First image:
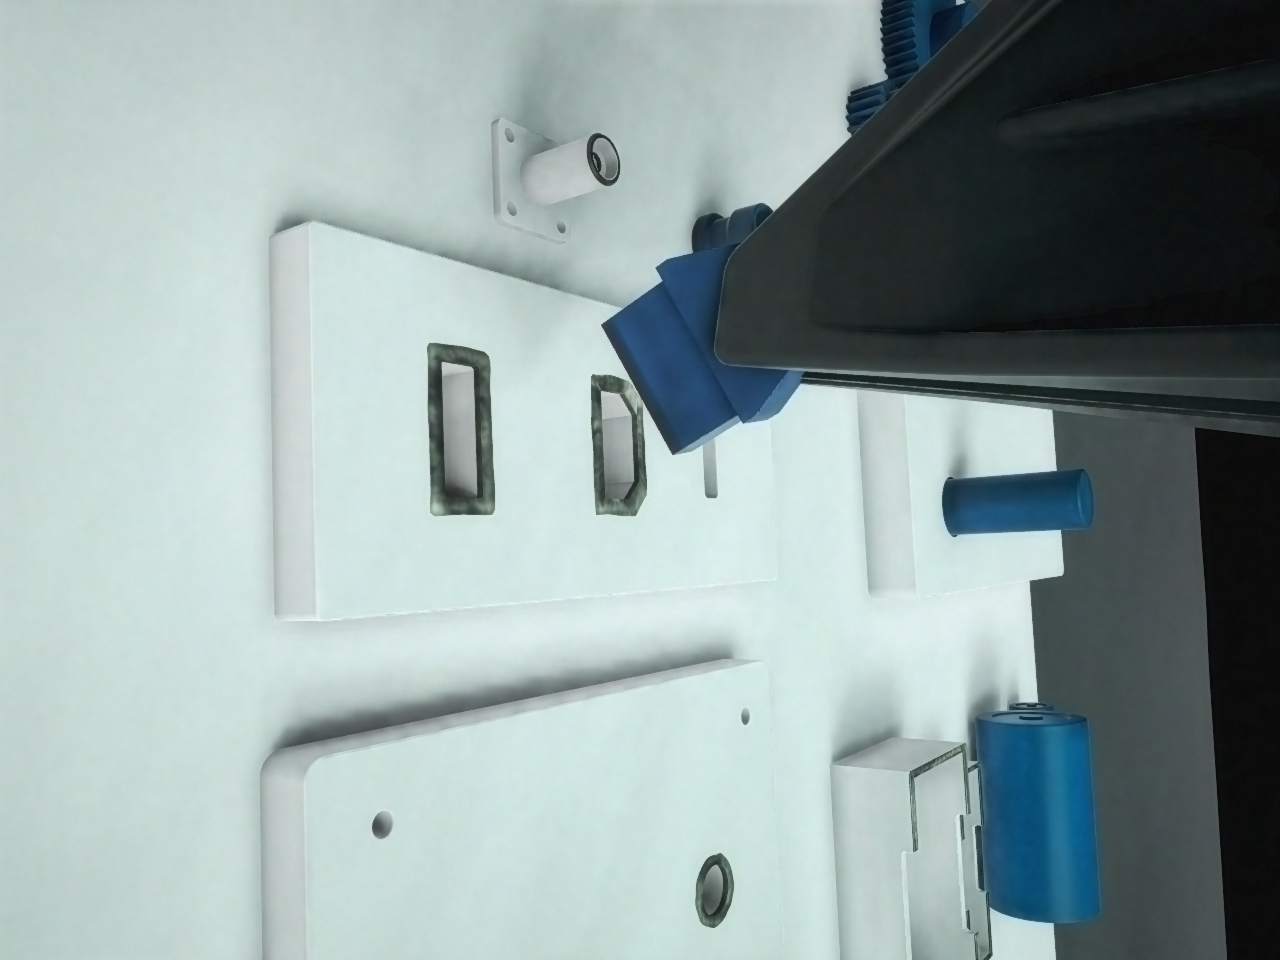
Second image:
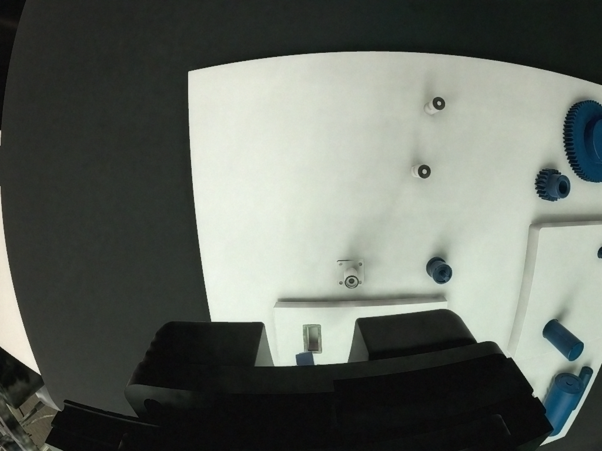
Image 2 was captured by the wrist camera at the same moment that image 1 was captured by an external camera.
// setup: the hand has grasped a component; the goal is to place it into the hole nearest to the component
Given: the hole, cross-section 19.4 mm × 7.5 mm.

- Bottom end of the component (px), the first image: (647, 388)
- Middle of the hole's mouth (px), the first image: (462, 430)
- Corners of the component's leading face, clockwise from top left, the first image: (600, 324), (623, 326), (692, 451), (672, 455)
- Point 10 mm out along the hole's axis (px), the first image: (514, 422)
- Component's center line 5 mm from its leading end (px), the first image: (679, 367)
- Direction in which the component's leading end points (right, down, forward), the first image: [-0.78, 0.48, 0.41]
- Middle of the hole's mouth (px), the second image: (312, 339)
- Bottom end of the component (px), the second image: (307, 366)
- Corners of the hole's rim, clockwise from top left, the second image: (306, 327), (317, 327), (318, 350), (307, 350)
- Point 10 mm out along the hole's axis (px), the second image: (311, 347)
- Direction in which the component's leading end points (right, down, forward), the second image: [0.01, 0.23, 0.97]
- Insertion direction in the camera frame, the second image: [0.10, -0.20, 0.97]
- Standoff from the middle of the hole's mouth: 33 mm
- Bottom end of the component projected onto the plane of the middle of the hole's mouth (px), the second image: (311, 337)
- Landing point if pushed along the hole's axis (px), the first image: (459, 418)

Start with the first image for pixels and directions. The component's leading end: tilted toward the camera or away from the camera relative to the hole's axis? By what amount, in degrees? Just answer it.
11° toward

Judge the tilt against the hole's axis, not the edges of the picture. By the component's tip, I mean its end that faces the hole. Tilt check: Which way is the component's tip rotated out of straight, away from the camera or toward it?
The tip is rotated 11° toward the camera.

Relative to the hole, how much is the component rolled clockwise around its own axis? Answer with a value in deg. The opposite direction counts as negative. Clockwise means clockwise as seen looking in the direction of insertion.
-11

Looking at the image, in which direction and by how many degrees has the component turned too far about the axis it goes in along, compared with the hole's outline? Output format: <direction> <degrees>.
counterclockwise 11

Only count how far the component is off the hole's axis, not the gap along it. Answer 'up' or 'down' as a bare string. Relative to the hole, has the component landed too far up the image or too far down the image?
up

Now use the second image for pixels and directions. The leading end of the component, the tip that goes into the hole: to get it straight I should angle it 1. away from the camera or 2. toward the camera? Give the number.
2

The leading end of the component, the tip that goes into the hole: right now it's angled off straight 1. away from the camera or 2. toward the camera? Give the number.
1
